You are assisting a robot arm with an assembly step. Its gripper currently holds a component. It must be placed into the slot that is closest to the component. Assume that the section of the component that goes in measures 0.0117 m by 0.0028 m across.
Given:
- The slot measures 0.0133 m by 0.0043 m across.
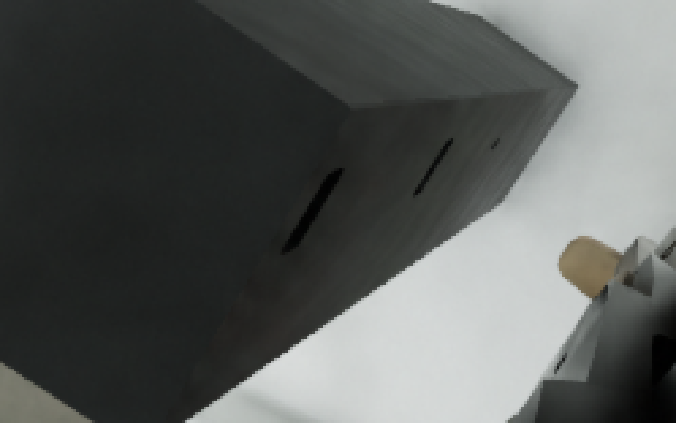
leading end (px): [564, 248]
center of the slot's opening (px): [432, 167]
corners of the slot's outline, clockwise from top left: [447, 139], [455, 137], [418, 194], [409, 198]
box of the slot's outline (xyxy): [409, 137, 455, 198]
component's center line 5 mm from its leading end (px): [587, 264]
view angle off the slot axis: 78 degrees
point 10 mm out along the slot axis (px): [477, 198]
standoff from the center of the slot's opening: 28.5 mm
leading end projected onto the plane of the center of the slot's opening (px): [436, 159]
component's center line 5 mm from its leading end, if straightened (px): [587, 263]
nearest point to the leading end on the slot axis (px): [560, 255]
